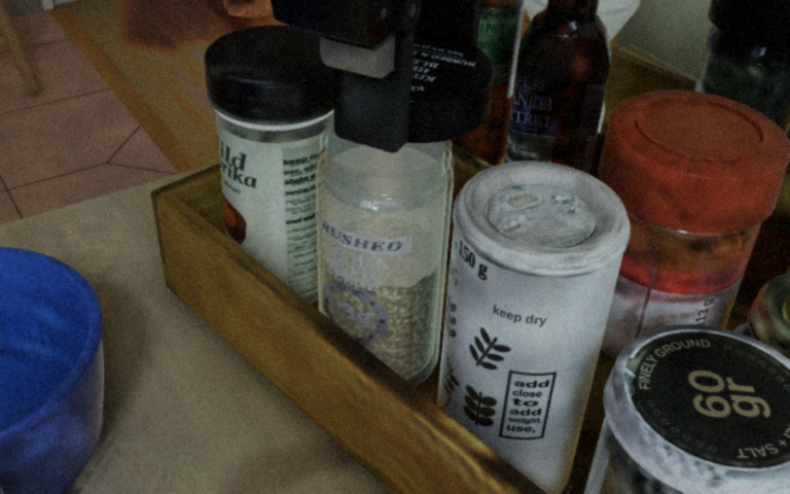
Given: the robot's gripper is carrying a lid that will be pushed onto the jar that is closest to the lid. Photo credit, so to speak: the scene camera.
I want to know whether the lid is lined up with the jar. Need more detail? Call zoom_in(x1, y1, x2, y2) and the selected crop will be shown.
zoom_in(220, 0, 580, 360)
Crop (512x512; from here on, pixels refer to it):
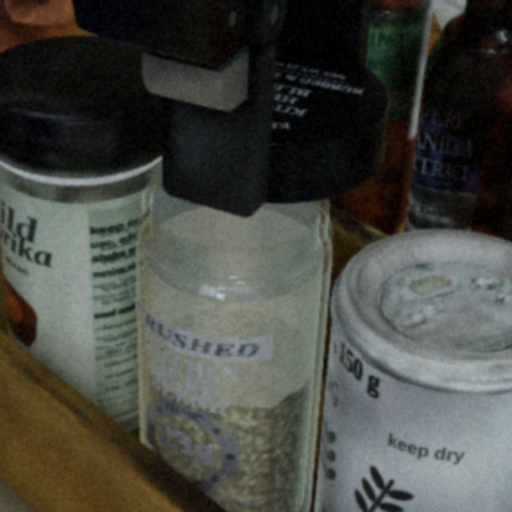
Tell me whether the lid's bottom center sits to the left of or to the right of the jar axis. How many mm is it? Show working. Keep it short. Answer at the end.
Bottom at [274, 147], jar at [235, 201]
Gap along the axis ≈ 16.2 mm
Pushed straight on, it lands at [270, 209]
Its miss has a component of 35.8 px right
Scale that way ≈ 4.31 px/mm
Offset = 35.8 / 4.31 = 8.3 mm
Answer: right, 8.3 mm
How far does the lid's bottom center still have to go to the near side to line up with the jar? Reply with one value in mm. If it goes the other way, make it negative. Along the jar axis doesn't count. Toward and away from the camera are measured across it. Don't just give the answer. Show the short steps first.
Bottom at [274, 147], jar at [235, 201]
Gap along the axis ≈ 16.2 mm
Pushed straight on, it lands at [270, 209]
Its miss has a component of 6.8 px to the near side
Scale that way ≈ 2.24 px/mm
Offset = 6.8 / 2.24 = 3.0 mm
Answer: -3.0
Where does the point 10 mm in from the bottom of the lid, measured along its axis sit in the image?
[276, 106]
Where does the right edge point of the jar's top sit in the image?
[330, 204]
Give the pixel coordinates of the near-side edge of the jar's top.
[232, 253]
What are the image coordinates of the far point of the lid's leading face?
[274, 97]
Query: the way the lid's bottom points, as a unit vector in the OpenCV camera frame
[-0.04, 0.79, 0.61]
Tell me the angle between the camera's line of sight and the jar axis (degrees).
59°
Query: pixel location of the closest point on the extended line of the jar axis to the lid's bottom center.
[237, 139]
